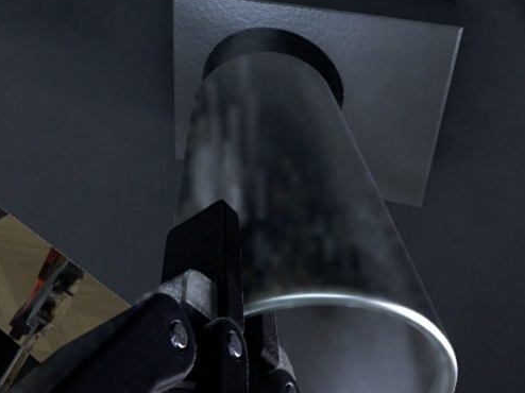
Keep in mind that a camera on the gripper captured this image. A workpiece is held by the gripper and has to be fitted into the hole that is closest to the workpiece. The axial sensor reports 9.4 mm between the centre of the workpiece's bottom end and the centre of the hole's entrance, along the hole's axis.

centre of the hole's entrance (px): [270, 90]
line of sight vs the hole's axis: 36°
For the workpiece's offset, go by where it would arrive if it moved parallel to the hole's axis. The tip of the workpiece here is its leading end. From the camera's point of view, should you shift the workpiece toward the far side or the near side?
The near side
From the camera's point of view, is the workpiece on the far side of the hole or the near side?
The far side
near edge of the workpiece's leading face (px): [279, 51]
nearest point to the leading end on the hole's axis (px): [267, 102]
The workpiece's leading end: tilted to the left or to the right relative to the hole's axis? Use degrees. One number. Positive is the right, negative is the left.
-16
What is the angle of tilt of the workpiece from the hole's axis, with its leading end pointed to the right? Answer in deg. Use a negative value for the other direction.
-16
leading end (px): [262, 110]
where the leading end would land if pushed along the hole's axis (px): [265, 98]
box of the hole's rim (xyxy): [202, 27, 343, 148]
